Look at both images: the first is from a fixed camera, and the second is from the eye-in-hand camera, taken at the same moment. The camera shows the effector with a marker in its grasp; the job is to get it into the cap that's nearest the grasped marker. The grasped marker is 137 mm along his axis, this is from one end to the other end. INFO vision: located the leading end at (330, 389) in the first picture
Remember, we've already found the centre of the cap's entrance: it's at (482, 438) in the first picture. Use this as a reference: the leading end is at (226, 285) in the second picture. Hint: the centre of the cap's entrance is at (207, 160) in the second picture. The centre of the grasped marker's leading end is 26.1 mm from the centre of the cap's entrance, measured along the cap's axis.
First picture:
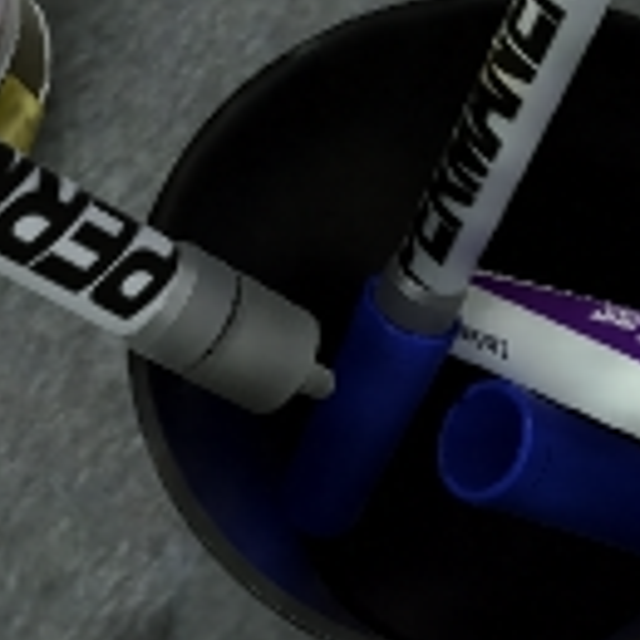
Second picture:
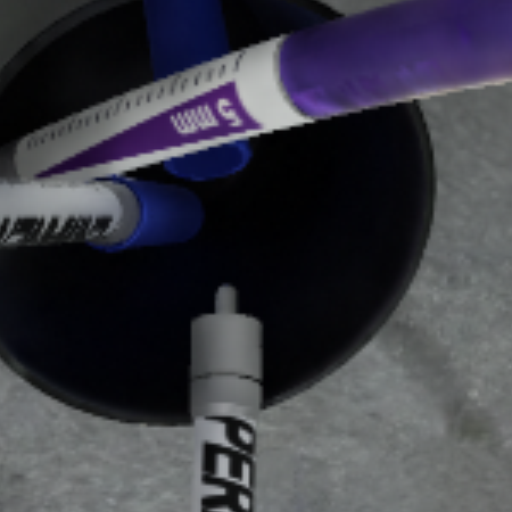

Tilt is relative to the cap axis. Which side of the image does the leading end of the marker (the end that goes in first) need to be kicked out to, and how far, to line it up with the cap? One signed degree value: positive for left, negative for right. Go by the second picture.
7°
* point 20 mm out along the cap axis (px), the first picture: (376, 396)
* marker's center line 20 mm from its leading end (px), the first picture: (197, 315)
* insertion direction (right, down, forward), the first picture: [0.68, 0.41, 0.61]
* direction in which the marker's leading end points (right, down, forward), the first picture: [0.68, 0.51, 0.53]
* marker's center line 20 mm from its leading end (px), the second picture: (225, 387)
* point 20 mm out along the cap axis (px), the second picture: (221, 252)
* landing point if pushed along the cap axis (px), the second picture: (209, 164)
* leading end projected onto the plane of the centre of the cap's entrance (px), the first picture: (473, 444)
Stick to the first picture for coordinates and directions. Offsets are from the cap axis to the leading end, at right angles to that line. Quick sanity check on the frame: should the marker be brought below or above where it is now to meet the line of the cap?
Above
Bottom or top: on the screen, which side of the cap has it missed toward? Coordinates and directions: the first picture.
bottom
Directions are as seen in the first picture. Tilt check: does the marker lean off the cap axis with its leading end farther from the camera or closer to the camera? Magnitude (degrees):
4° closer
